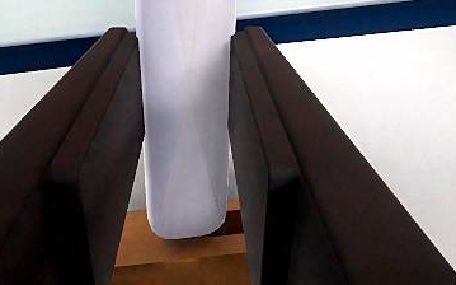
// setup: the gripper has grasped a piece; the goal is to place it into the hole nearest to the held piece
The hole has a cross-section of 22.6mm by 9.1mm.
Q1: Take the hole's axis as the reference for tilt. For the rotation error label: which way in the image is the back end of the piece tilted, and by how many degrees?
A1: Right, 7°
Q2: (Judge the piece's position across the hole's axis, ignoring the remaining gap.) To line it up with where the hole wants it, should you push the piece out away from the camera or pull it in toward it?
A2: Push out
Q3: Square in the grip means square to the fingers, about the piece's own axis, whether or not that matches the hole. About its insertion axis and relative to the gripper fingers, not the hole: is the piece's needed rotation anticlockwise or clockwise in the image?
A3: clockwise
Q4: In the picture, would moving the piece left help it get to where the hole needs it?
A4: No
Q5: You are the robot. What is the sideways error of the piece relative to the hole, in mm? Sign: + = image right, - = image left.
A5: -15.0 mm
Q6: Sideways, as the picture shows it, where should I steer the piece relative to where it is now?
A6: Further right
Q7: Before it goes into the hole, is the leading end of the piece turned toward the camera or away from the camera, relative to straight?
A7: away
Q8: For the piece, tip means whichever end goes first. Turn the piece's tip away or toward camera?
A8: toward
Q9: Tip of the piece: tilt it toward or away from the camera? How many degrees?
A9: Toward, 12°
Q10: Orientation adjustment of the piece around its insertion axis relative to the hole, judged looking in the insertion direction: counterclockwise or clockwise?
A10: clockwise
